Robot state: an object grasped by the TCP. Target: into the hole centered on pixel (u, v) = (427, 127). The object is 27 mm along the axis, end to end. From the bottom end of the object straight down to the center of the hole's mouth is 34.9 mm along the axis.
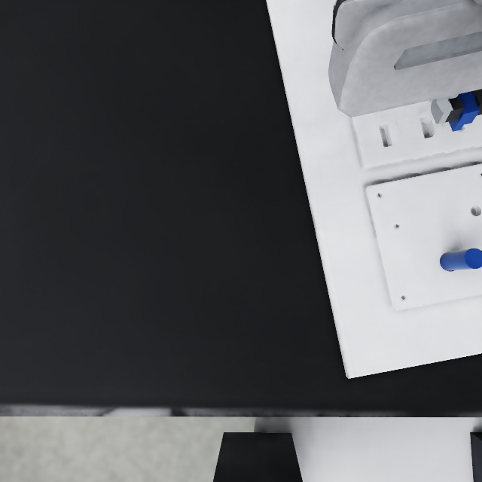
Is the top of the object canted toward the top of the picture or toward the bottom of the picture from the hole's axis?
up
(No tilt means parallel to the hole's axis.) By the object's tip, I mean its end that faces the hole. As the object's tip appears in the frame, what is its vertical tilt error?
Tip tilted down
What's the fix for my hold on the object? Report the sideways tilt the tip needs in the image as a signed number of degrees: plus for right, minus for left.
-6°
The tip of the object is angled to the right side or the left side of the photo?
It is angled to the right side.
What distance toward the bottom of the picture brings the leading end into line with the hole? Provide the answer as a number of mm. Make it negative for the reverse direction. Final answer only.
-9.1
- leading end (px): (454, 121)
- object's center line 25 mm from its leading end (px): (465, 101)
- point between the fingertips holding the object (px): (459, 112)
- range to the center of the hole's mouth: 41.1 cm
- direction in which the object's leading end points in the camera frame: [0.14, 0.32, 0.94]
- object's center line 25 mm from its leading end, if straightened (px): (470, 108)
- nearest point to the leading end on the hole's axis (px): (446, 110)
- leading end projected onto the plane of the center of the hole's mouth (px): (435, 137)
